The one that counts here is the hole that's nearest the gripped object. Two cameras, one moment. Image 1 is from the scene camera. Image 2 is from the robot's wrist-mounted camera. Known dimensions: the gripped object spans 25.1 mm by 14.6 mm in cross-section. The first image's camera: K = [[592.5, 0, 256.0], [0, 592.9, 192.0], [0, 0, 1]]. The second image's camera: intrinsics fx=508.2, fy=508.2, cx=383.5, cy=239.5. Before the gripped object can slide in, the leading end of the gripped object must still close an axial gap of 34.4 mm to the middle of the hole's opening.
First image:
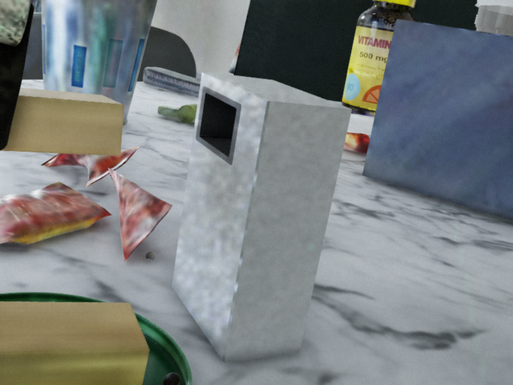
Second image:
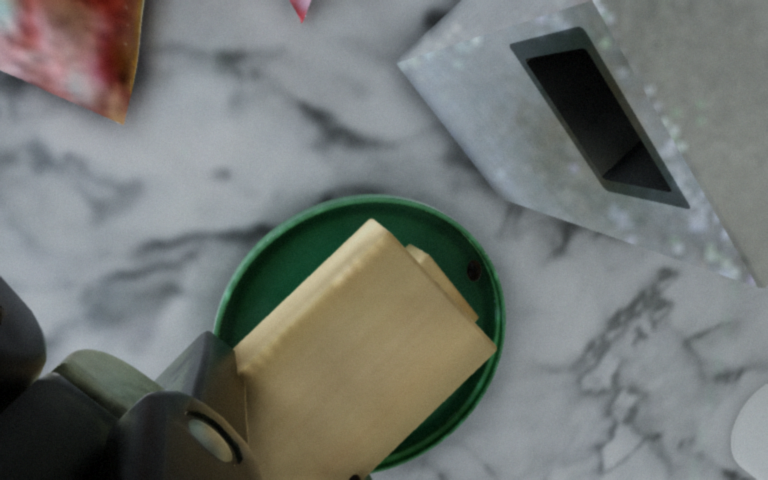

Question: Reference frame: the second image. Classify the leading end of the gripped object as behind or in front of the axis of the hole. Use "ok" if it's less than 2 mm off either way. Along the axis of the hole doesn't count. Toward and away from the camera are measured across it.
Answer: behind
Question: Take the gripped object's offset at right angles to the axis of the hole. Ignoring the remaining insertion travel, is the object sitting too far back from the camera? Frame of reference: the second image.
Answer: Yes.
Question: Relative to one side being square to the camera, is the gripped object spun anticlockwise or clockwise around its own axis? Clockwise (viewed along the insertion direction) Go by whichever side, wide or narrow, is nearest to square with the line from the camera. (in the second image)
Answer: clockwise
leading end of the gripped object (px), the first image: [111, 124]
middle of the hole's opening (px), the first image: [216, 123]
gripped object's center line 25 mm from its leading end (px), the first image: [22, 117]
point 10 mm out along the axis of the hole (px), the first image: [187, 121]
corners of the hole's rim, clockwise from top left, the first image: [205, 92], [236, 108], [228, 157], [199, 136]
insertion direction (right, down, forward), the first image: [0.88, 0.02, 0.47]
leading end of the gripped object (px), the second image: [432, 279]
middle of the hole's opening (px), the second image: [596, 123]
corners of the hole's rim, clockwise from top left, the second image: [524, 59], [585, 47], [673, 192], [604, 179]
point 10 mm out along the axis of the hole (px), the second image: [548, 168]
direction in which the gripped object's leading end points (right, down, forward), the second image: [0.72, -0.69, 0.02]
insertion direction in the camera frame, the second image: [0.73, -0.68, 0.02]
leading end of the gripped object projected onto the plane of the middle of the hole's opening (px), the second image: [591, 130]
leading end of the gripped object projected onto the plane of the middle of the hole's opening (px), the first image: [217, 131]
